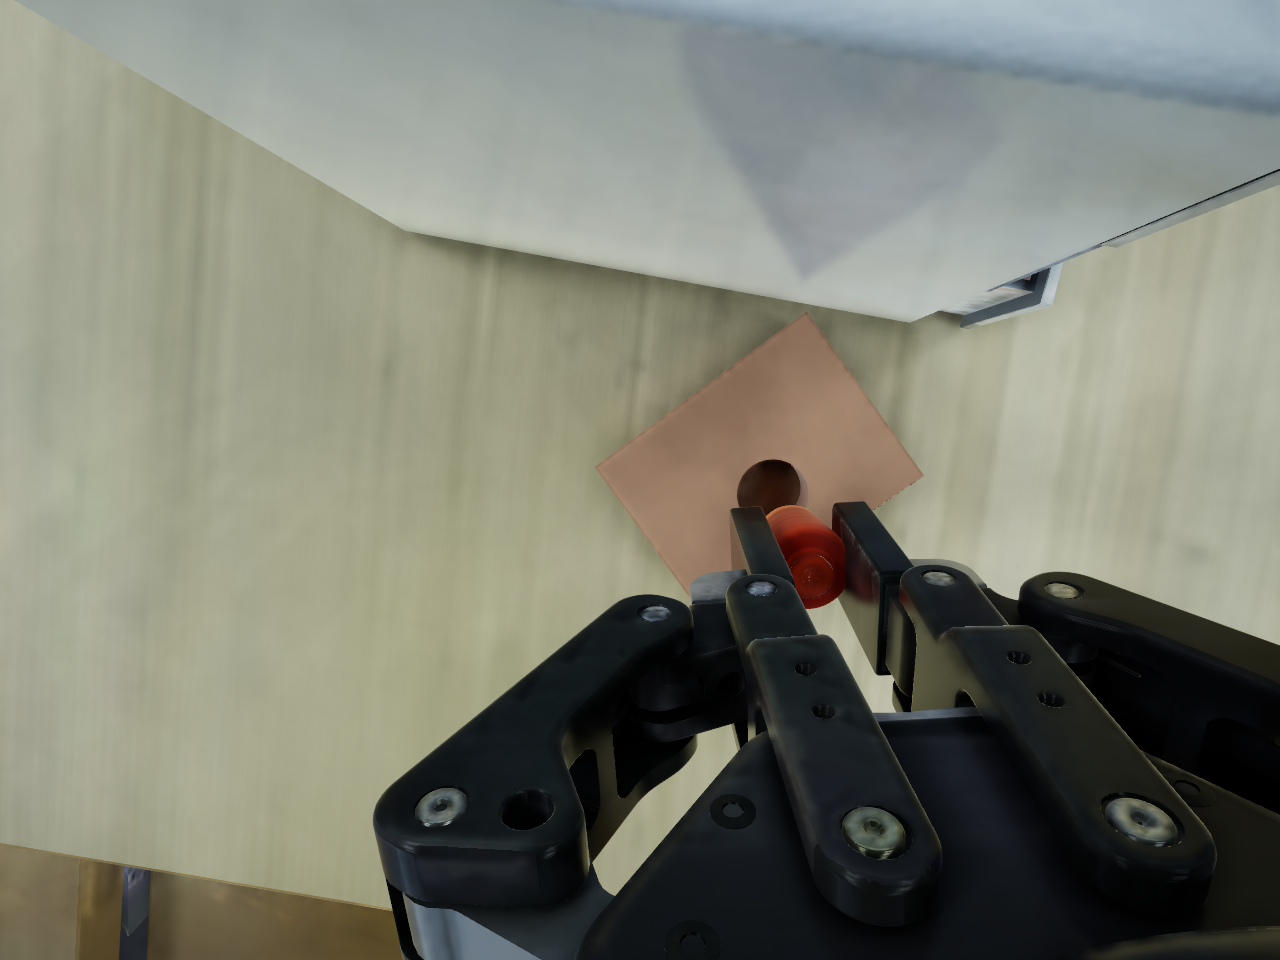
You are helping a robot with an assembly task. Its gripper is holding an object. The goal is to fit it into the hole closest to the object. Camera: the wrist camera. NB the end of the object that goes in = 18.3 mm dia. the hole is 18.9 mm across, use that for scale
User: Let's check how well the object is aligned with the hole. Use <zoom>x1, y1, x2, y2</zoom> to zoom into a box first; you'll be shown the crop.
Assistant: <zoom>680, 390, 900, 610</zoom>
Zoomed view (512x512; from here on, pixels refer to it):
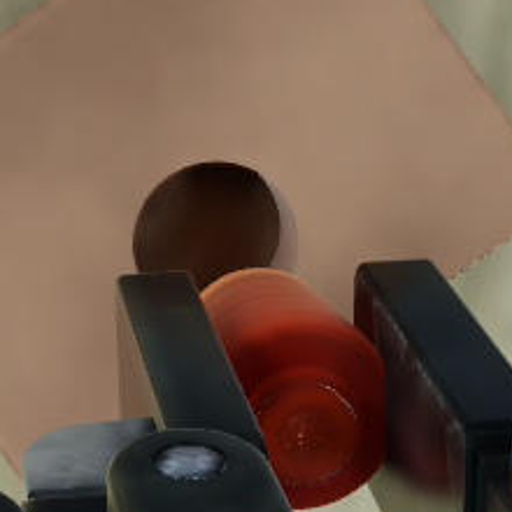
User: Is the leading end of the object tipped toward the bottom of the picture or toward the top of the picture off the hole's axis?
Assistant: up
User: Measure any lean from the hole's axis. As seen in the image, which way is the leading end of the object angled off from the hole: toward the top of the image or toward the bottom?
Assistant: top
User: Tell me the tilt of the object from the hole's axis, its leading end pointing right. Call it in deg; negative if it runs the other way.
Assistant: -3.5
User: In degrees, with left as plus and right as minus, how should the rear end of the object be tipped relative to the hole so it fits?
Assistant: +3.5°
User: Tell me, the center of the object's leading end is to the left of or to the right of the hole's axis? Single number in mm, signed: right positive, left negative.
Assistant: 3
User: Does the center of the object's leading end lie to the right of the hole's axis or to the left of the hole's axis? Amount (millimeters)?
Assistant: 3 mm right
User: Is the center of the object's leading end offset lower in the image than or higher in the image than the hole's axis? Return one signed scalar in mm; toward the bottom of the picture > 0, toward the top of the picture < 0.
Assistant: 8
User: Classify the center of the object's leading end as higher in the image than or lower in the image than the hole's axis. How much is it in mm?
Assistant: 8 mm lower
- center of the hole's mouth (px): (215, 243)
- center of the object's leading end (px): (255, 338)
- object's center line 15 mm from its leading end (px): (281, 386)
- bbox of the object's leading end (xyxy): [180, 266, 330, 408]
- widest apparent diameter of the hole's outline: 166 px
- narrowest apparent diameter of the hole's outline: 162 px
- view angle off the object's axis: 20.4°
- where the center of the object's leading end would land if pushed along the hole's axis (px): (238, 312)
